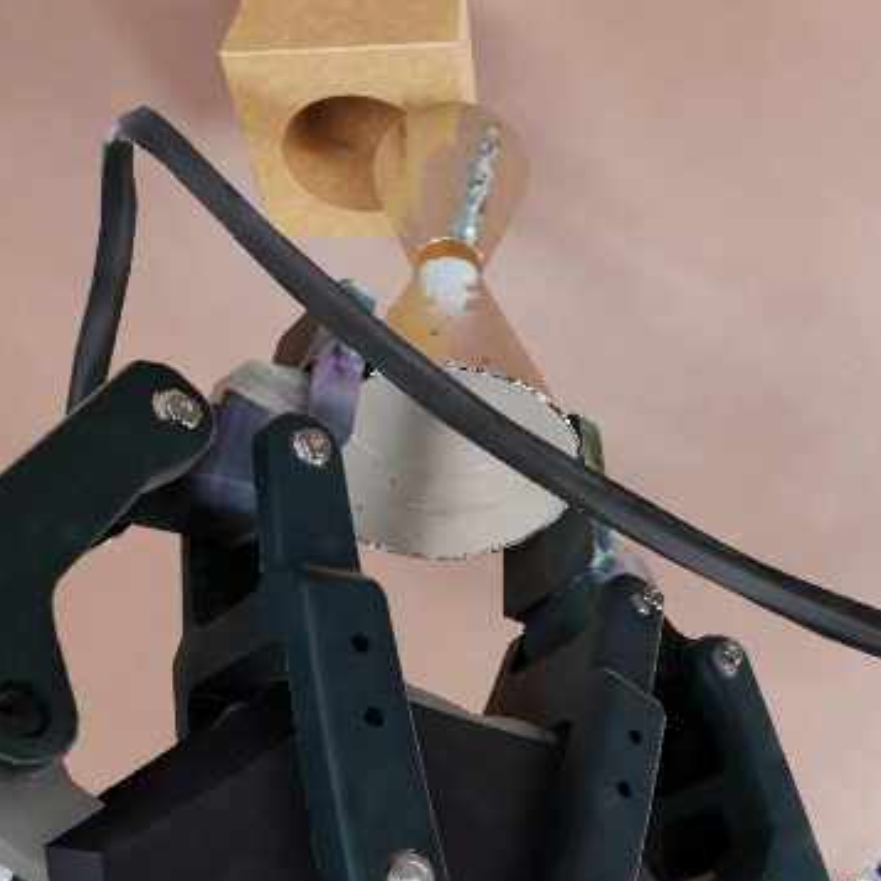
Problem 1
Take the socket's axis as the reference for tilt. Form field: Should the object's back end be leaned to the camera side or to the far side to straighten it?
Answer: The back end should be leaned 17° to the far side.
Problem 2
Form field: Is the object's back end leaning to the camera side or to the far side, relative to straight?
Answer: The back end leans 17° to the camera side.
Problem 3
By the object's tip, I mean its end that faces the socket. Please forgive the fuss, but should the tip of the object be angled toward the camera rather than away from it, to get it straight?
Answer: Yes
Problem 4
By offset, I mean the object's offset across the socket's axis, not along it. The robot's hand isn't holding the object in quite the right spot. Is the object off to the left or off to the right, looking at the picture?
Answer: It's off to the right.
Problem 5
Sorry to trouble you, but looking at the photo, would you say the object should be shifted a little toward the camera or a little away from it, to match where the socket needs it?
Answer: away
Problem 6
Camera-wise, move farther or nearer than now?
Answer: Farther
